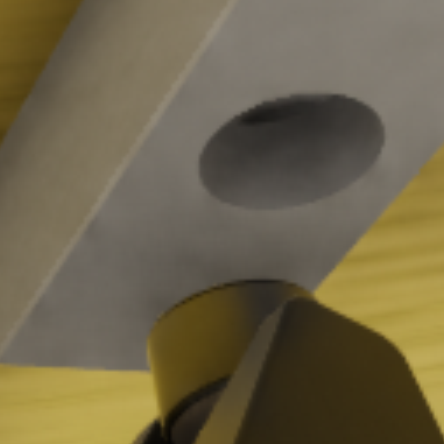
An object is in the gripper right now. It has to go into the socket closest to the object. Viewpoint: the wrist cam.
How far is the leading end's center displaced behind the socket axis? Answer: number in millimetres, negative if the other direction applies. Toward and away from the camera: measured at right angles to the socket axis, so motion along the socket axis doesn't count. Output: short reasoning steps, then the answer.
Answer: Leading end at (233, 324), socket at (292, 154)
Gap along the axis ≈ 8.1 mm
Pushed straight in, it lands at (216, 243)
Its miss has a component of 68.0 px away from the viewer
Scale that way ≈ 6.67 px/mm
Offset = 68.0 / 6.67 = 10.2 mm
Answer: +10.2
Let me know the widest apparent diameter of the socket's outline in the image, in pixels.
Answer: 191 px
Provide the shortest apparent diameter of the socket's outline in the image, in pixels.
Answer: 109 px
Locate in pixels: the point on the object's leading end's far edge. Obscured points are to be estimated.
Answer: (245, 364)
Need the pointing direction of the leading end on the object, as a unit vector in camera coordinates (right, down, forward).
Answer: [-0.24, -0.76, 0.61]
